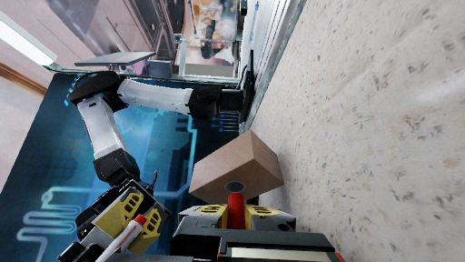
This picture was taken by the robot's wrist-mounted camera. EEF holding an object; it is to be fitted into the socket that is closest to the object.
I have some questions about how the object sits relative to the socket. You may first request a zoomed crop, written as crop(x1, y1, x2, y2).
crop(190, 160, 290, 260)
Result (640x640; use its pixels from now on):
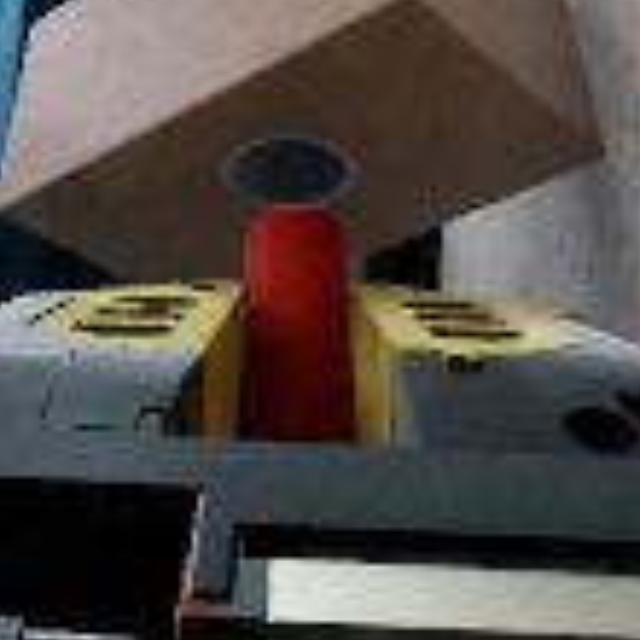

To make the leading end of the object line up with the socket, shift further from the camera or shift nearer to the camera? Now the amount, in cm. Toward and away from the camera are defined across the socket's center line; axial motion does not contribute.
Nearer, 0.16 cm

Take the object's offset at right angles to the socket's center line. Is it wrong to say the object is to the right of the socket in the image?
No
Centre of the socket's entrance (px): (288, 172)
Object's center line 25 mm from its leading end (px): (296, 407)
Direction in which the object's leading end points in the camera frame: [0.04, -0.57, 0.82]
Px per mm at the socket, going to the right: 6.4
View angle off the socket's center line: 58°
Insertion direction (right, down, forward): [0.01, -0.64, 0.77]
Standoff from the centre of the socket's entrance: 1.01 cm
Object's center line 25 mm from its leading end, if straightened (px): (301, 415)
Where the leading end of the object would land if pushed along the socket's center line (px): (298, 178)
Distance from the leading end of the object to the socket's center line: 0.23 cm
